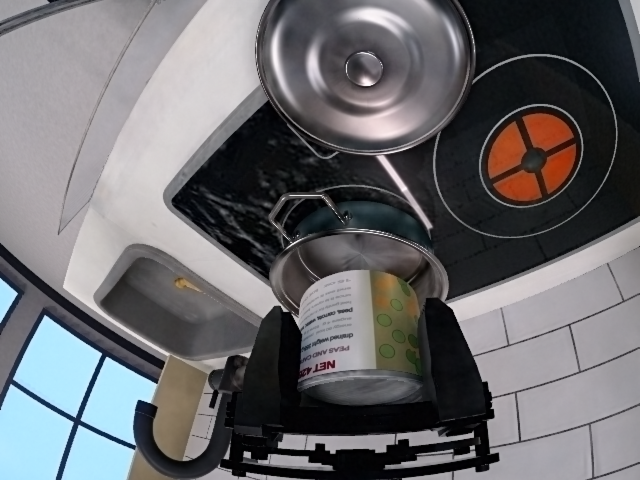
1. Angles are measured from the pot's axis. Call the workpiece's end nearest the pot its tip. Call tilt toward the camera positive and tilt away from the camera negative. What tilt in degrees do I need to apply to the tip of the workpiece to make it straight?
+5°
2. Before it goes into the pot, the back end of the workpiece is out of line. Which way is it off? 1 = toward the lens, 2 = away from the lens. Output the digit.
1
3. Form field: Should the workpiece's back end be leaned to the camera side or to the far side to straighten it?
The back end should be leaned 5° to the far side.
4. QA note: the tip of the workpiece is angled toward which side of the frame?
Left
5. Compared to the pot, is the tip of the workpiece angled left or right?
Left.
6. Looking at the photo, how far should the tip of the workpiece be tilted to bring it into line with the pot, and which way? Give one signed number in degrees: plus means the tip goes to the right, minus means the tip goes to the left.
5°
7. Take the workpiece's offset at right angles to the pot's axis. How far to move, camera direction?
5 mm toward the camera.
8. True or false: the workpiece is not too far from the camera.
False
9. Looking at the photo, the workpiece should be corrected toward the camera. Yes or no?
Yes
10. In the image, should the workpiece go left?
Yes
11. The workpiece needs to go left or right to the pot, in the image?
Left
